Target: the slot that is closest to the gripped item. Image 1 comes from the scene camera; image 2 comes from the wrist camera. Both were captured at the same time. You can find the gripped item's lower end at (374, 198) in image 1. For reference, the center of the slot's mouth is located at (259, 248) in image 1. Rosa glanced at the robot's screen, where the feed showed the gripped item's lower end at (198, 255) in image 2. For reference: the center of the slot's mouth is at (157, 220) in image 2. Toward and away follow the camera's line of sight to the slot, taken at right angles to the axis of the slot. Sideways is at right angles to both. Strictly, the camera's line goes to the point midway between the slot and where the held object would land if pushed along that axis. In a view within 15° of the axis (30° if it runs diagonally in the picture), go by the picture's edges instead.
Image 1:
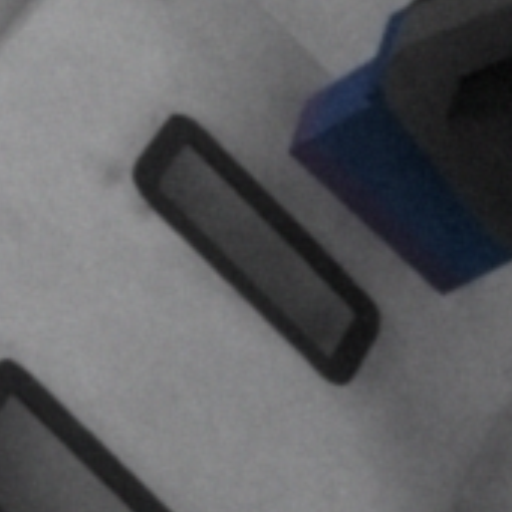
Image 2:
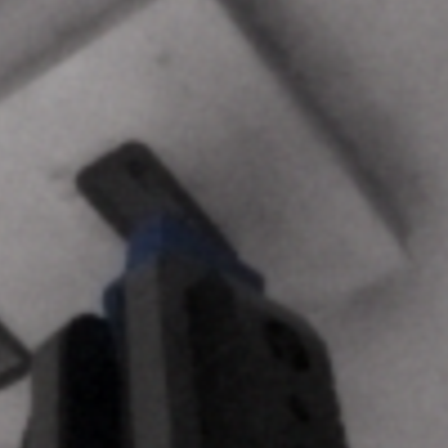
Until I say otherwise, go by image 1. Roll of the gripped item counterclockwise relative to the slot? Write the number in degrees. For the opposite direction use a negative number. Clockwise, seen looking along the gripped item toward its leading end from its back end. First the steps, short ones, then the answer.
Across its leading end, its midline runs from (296, 125) to (450, 269)
Matched to the slot, that would run from (303, 112) to (444, 283)
So it's rolled about 12° counterclockwise
So: 12
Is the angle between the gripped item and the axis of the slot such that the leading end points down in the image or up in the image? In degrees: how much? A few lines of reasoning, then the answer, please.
Leading end at (374, 198)
10 mm back along its center line: (466, 147)
If it were straight, that would be at (459, 133)
The difference has a component of 15.4 px down in the image
At about 13.02 px/mm, that's 15.4 / 13.02 = 1.2 mm
Its back end leans asin(1.2 / 10) = 7° that way, so its leading end points up in the image
So: Up, 7 degrees
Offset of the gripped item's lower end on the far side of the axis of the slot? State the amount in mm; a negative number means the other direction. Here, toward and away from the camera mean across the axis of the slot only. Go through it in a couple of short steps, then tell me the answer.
Image 1: leading end at (374, 198), slot at (259, 248)
Image 2: leading end at (198, 255), slot at (157, 220)
Let g be the gap along the axis, d the offset away from image 1's camera, and s the offset downward in image 1
s ≈ 2.4 mm
In image 1 it looks 9.5 mm out along the axis: 0.81 g + 0.59 d = 9.5
In image 2 it looks 3.7 mm out along the axis: 0.57 g - 0.44 d + 0.69 s = 3.7
Solving: g = 7.8 mm, d = 5.4 mm
So: 5.4
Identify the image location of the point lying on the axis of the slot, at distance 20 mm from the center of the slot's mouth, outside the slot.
(429, 116)
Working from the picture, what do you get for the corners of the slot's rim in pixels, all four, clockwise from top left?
(189, 136), (361, 309), (331, 361), (155, 184)
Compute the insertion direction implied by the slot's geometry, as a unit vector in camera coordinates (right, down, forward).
[-0.63, 0.51, 0.58]
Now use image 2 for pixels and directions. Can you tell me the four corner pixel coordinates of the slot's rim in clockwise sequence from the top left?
(90, 182), (135, 154), (222, 257), (178, 281)
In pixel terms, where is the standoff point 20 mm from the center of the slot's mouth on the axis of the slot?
(142, 313)
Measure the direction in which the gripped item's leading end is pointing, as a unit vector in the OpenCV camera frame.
[0.06, -0.66, 0.75]
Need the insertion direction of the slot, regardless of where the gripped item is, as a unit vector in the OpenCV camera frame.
[0.07, -0.57, 0.82]
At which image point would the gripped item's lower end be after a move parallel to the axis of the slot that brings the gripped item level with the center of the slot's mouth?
(202, 221)
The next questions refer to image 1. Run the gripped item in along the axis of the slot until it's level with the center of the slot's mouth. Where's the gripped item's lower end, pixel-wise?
(310, 247)
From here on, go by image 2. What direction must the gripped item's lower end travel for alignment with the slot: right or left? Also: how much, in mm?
Left, 6.0 mm
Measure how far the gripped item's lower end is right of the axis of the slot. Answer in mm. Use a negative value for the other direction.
6.0
